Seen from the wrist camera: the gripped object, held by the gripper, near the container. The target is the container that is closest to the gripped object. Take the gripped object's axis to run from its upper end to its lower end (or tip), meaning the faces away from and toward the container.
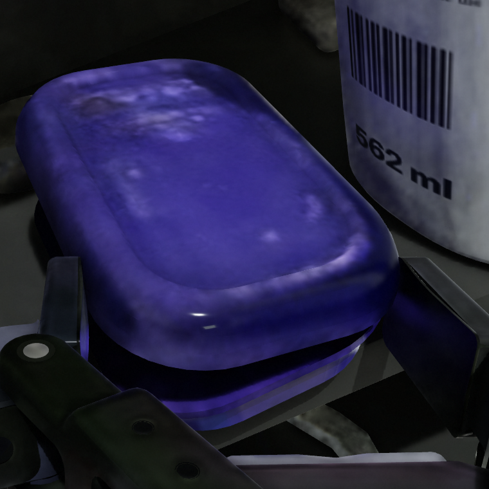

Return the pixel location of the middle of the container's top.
(185,236)
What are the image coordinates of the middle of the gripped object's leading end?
(185,192)
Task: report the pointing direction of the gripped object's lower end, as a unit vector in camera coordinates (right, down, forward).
[-0.02, 0.76, 0.65]
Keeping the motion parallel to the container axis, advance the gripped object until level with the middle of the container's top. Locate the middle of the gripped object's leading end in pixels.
(198,243)
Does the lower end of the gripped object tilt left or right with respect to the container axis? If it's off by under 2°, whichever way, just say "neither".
Left
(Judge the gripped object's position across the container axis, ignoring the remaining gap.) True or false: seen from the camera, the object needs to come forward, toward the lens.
False
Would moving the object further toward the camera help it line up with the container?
No
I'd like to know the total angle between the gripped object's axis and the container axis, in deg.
16
